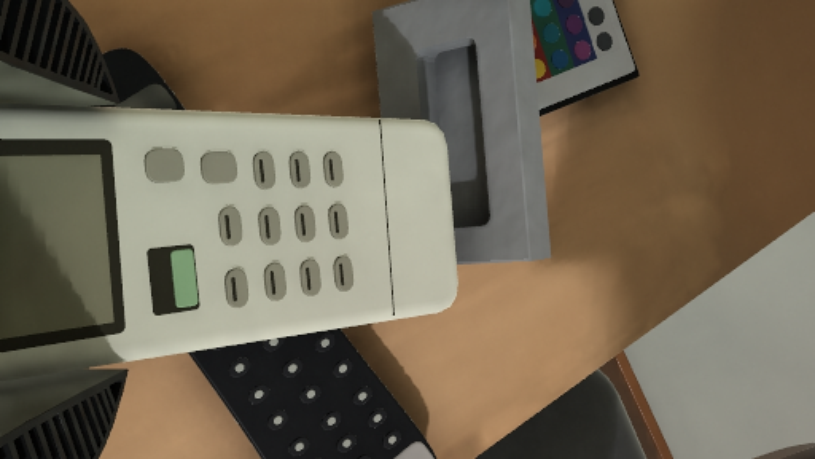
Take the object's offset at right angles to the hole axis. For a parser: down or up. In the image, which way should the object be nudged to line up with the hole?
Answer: up
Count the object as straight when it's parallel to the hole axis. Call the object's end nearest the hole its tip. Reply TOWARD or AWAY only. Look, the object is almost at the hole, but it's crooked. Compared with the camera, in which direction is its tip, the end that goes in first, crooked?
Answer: TOWARD
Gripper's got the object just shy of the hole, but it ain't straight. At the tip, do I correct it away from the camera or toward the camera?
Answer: Away
